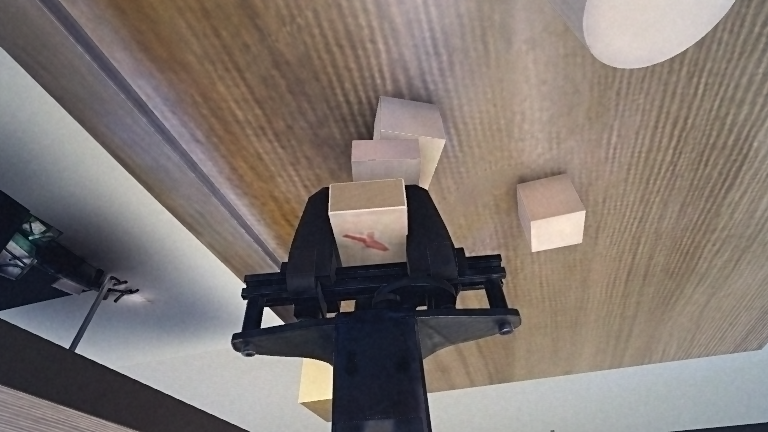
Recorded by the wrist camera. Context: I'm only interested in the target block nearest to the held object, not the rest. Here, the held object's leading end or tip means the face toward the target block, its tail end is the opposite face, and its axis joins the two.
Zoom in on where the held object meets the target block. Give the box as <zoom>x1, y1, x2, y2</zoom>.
<zoom>230, 130, 460, 360</zoom>
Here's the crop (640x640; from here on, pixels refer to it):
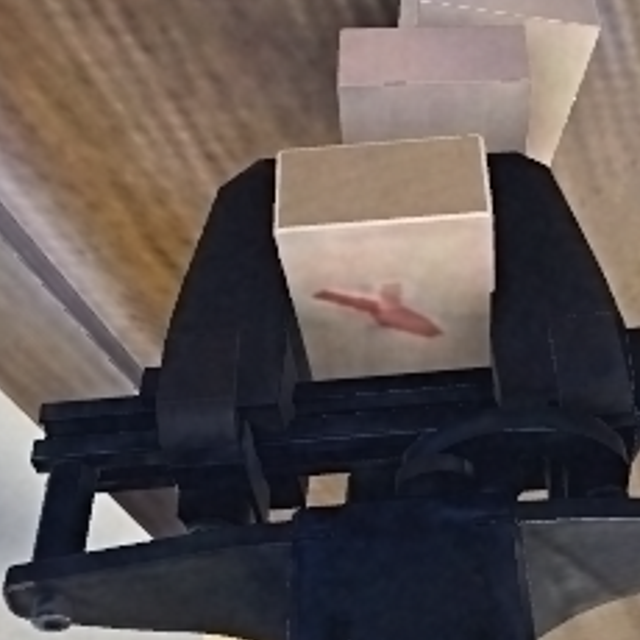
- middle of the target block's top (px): x=435, y=222
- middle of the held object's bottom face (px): x=397, y=271
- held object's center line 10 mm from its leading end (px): x=399, y=323
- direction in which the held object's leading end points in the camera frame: [-0.06, -0.78, 0.62]
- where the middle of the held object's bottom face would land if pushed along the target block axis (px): x=397, y=212

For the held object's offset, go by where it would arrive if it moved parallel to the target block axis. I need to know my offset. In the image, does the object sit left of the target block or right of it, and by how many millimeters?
Left of it, 6 mm

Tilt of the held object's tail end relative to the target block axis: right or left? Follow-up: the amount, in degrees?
2° right

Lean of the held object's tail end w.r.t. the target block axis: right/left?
right

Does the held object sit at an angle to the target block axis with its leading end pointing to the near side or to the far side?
near side

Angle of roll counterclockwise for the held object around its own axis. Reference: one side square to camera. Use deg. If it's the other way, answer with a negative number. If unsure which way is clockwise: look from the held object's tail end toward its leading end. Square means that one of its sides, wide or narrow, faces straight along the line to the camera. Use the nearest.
3

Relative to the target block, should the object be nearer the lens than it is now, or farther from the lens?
Farther

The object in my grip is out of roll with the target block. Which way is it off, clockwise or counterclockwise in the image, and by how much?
Counterclockwise, by 3°.

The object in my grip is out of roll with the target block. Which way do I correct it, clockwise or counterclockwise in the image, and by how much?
Clockwise, by 3°.
